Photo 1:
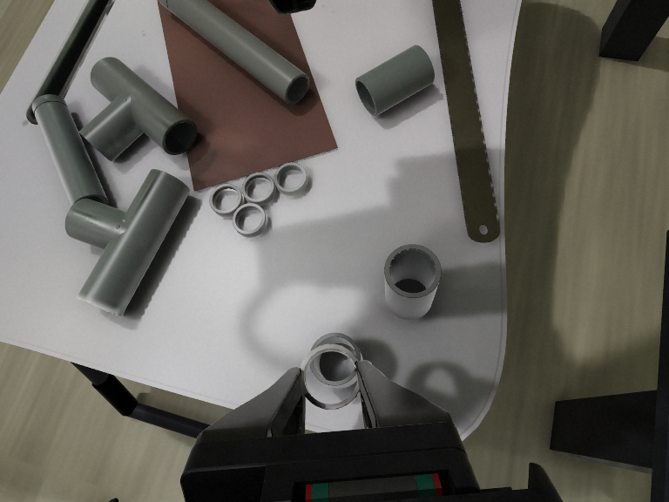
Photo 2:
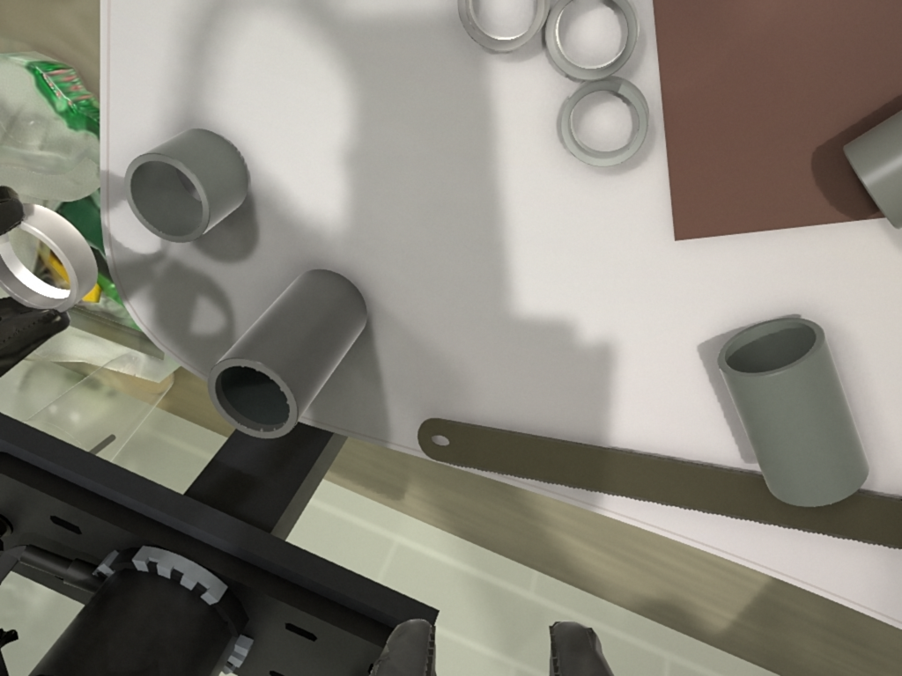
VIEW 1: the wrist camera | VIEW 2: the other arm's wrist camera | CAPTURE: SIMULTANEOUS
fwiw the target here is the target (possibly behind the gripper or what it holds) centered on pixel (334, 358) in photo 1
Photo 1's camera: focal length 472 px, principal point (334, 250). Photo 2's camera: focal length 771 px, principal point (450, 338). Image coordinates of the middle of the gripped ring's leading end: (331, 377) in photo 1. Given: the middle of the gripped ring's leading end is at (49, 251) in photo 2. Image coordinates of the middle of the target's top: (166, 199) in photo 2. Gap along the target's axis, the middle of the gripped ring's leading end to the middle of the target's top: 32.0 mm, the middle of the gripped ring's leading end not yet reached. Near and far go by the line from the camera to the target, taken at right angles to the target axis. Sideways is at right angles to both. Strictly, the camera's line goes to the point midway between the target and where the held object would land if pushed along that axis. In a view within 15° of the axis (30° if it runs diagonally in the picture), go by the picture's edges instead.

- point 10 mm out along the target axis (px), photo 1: (332, 356)
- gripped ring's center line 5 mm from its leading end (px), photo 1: (331, 376)
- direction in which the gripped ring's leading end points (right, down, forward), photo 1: [0.04, 0.34, 0.94]
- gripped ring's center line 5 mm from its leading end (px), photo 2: (35, 261)
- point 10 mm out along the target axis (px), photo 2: (144, 214)
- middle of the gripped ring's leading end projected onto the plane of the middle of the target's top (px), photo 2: (129, 201)
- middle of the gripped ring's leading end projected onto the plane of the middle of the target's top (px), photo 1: (339, 383)

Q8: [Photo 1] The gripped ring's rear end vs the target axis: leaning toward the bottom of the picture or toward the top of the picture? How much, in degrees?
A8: 0 deg

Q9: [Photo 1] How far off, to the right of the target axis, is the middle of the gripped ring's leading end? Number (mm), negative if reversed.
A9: 2.3

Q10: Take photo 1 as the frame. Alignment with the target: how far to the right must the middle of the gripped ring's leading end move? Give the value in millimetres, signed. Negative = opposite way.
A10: -2.3

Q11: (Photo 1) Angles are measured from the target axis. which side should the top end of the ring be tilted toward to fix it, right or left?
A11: left

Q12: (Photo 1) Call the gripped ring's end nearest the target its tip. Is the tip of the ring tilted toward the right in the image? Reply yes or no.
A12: no

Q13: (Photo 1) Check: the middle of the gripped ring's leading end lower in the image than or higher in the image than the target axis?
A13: lower
